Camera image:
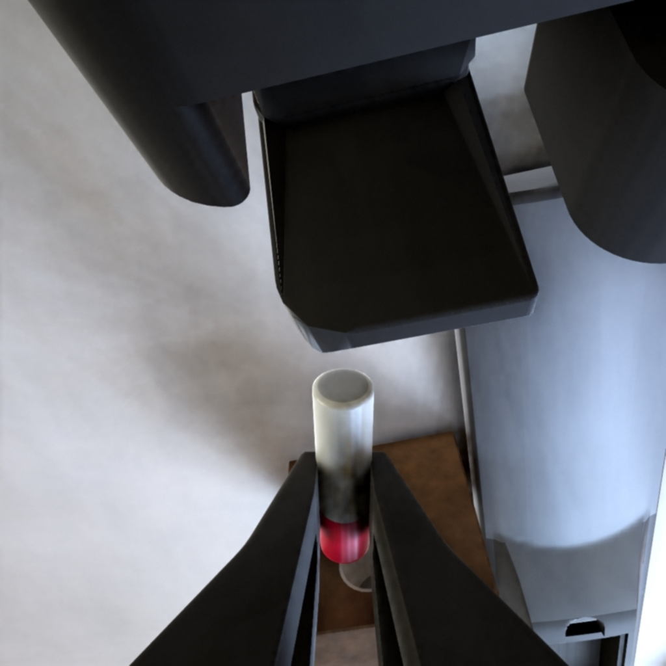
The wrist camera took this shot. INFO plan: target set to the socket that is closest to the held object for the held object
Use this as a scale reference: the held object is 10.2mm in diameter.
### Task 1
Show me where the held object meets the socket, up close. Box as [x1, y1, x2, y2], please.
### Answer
[170, 350, 440, 620]
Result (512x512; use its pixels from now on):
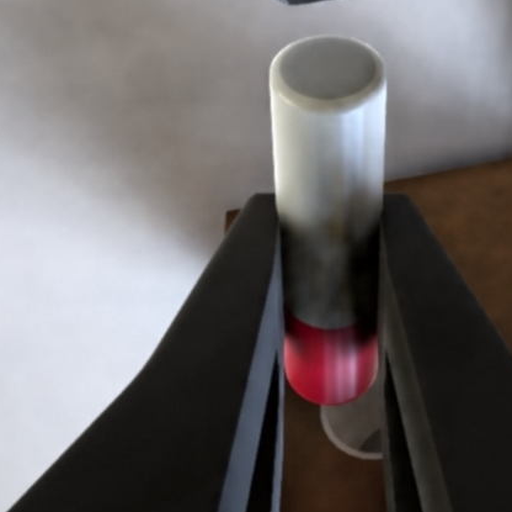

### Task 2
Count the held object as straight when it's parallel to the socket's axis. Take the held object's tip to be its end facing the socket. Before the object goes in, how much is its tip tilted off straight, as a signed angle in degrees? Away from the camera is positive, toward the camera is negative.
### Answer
+7°

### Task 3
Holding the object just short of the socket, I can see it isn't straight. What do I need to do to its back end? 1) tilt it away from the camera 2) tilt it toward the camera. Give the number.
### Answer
1

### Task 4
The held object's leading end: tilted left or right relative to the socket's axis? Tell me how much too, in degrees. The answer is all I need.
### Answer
Left, 12 deg

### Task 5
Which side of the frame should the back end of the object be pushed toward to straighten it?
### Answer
Left
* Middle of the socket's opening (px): (380, 401)
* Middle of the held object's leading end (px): (331, 371)
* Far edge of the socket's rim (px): (364, 358)
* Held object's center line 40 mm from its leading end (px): (328, 103)
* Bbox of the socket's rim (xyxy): [326, 354, 434, 453]
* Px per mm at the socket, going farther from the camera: 7.5
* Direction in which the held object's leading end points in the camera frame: [0.02, 0.82, 0.56]
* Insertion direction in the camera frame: [0.25, 0.83, 0.50]
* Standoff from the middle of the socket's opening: 6.5 mm
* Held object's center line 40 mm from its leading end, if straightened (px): (229, 95)
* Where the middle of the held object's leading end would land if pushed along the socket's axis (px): (344, 407)
